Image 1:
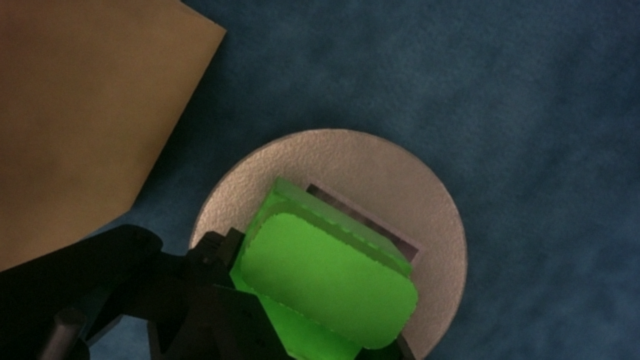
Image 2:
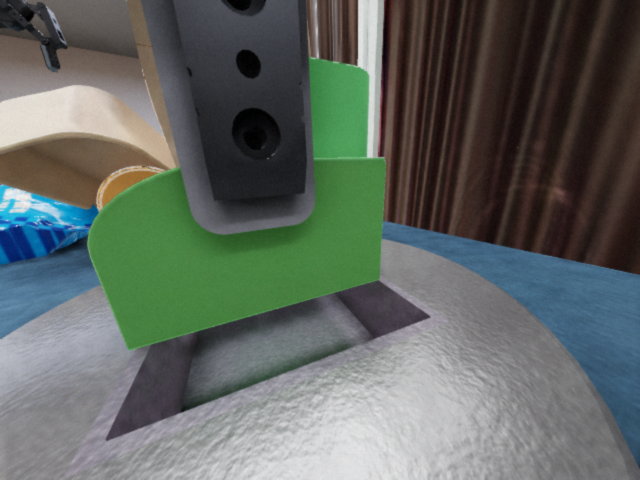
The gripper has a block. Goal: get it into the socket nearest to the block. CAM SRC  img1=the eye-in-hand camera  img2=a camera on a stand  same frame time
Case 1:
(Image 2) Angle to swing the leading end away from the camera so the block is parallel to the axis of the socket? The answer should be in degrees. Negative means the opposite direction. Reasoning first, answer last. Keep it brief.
Leading end at [262, 263]
10 mm back along its center line: [259, 238]
If it were straight, that would be at [258, 238]
The difference has a component of 0.1 px nearer to the camera
At about 0.73 px/mm, that's 0.1 / 0.73 = 0.1 mm
Its rear end leans asin(0.1 / 10) = 1° that way, so its leading end points further from the camera
Answer: -1

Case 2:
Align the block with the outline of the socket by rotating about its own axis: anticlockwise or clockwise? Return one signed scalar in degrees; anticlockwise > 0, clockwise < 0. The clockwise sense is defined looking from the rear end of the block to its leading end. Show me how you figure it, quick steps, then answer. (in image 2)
Across its leading end, its midline runs from [166, 282] to [334, 249]
Matched to the socket, that would run from [167, 281] to [334, 250]
So it's rolled about 2° anticlockwise
Answer: -2

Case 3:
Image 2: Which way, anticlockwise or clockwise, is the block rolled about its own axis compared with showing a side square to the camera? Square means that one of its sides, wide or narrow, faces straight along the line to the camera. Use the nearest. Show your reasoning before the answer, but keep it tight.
Across its leading end, its midline runs from [166, 282] to [334, 249]
Square to the camera, that would run from [169, 277] to [337, 251]
So it's rolled about 6° anticlockwise
Answer: anticlockwise

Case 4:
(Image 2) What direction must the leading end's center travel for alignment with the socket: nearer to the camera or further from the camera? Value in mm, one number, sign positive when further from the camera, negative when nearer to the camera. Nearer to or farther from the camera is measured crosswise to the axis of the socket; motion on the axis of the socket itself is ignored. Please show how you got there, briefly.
Image 2: leading end at [262, 263], socket at [279, 287]
Image 1: leading end at [301, 263], socket at [331, 271]
Let g be the gap along the axis, d the offset away from image 2's camera, and s the offset to the right in image 2
s ≈ -4.8 mm
In image 2 it looks 10.0 mm out along the axis: 0.87 g + 0.49 d + 0.02 s = 10.0
In image 1 it looks -6.7 mm out along the axis: 0.38 g - 0.74 d - 0.56 s = -6.7
Solving: g = 3.5 mm, d = 14.5 mm
Answer: -14.5
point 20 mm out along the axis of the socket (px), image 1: [335, 288]
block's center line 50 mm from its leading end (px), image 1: [306, 316]
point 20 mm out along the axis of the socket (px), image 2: [272, 229]
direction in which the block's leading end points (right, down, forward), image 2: [0.04, 0.95, 0.31]
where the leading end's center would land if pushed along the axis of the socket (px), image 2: [263, 271]
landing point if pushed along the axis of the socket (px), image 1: [301, 261]
